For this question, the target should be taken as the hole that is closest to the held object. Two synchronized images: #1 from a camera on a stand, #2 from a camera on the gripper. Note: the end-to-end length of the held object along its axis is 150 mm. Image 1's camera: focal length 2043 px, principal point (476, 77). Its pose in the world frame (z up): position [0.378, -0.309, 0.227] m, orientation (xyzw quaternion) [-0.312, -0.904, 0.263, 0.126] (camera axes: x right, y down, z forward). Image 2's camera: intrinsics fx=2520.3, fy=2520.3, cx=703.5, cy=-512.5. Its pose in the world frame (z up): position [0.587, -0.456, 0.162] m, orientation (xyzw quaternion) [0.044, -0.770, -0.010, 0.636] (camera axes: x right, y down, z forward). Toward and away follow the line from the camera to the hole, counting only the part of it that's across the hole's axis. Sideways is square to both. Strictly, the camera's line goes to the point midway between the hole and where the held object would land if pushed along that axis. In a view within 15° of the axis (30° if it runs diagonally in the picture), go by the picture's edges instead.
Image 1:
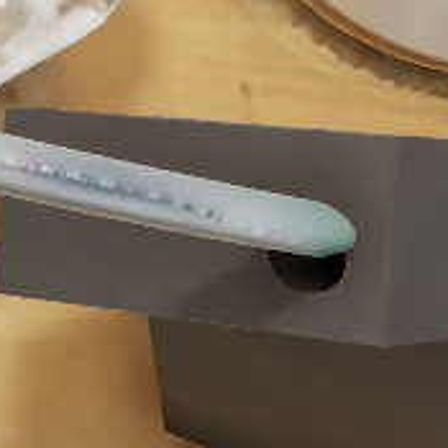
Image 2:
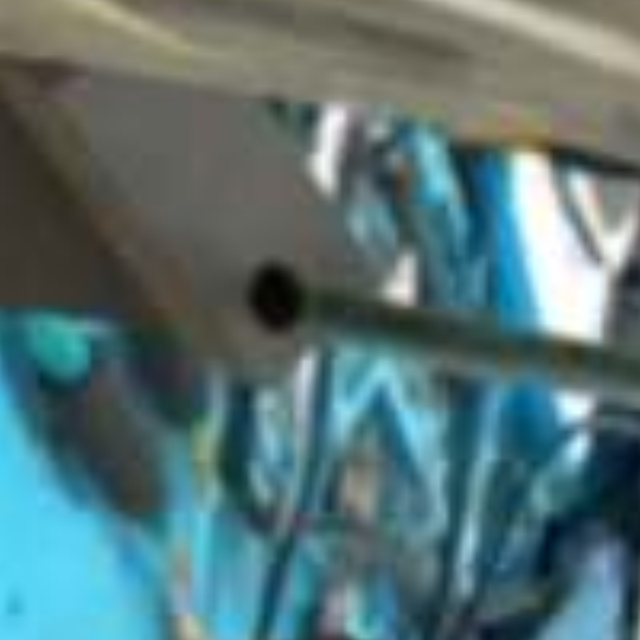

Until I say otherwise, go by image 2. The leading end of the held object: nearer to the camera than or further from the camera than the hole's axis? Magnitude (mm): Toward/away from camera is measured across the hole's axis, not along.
further, 4.4 mm

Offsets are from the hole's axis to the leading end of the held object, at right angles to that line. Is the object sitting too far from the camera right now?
Yes

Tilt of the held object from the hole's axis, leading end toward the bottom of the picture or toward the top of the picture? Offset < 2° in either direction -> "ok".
down
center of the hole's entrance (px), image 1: (306, 257)
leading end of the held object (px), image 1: (335, 233)
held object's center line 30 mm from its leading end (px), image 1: (81, 181)
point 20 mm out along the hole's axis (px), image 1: (160, 261)
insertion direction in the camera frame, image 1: [0.49, 0.06, 0.87]
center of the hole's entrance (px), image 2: (276, 297)
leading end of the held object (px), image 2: (317, 312)
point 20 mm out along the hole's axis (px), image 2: (364, 353)
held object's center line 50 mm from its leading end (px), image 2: (589, 378)
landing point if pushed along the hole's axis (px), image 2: (310, 308)
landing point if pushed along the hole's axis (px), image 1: (346, 233)

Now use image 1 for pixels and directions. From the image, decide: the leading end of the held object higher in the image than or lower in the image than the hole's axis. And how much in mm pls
higher, 1.9 mm

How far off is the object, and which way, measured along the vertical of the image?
1.9 mm toward the top
